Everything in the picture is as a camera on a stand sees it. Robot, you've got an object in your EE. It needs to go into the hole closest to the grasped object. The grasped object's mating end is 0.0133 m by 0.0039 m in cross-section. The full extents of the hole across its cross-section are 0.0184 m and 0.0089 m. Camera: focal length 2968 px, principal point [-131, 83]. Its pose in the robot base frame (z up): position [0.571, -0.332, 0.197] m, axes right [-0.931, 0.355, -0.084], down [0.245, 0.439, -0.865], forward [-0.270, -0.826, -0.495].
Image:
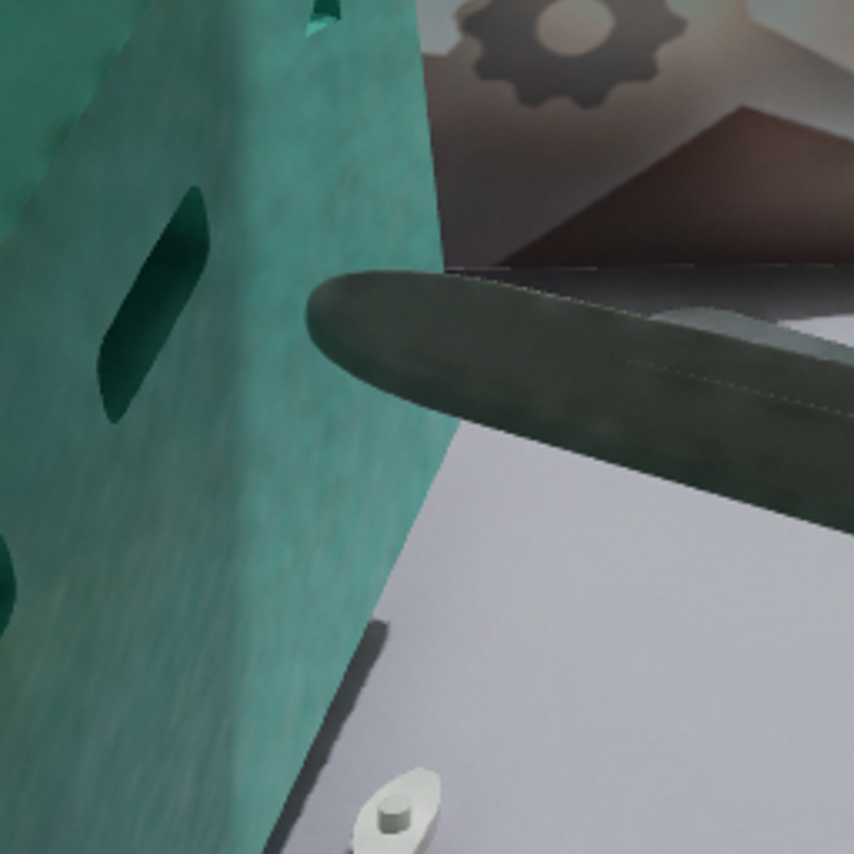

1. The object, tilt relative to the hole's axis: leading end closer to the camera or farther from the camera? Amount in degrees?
closer, 1.4 degrees
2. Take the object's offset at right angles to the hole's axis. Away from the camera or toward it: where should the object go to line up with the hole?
Away from it
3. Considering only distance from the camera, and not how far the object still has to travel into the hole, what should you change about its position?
Move it farther from the camera
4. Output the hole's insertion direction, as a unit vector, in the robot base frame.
[0.64, -0.77, 0.00]
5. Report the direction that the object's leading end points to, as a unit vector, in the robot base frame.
[0.64, -0.77, 0.04]
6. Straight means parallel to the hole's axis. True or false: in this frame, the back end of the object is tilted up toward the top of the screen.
False
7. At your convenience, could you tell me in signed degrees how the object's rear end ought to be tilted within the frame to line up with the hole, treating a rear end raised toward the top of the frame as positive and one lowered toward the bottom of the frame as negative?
+1.7°
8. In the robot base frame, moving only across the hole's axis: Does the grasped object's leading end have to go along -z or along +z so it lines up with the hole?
-z
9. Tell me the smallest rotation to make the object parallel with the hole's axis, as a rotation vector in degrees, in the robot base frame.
[2, 1, 0]
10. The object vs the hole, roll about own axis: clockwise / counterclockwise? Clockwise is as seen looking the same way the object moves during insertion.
clockwise
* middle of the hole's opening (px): [155, 302]
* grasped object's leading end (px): [308, 304]
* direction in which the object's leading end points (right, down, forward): [-0.87, -0.21, 0.44]
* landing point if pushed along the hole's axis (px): [136, 264]
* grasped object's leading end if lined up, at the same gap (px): [323, 342]
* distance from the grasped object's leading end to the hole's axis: 5.5 mm
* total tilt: 2.2 degrees
